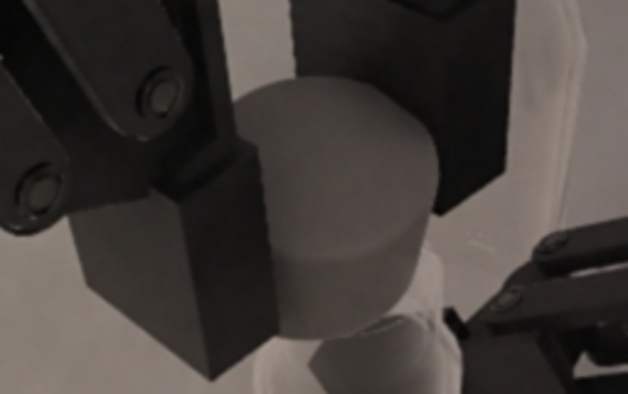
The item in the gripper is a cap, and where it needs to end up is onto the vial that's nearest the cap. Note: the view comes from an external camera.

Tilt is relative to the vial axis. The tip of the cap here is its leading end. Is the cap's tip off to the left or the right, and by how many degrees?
The left, 8°
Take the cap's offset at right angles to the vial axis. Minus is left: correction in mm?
4 mm
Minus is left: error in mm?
-4 mm
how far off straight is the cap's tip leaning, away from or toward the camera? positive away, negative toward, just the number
+9°
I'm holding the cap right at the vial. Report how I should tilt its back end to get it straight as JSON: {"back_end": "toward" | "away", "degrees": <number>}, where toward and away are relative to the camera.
{"back_end": "away", "degrees": 9}
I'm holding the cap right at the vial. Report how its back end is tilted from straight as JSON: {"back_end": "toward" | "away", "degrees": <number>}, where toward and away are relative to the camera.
{"back_end": "toward", "degrees": 9}
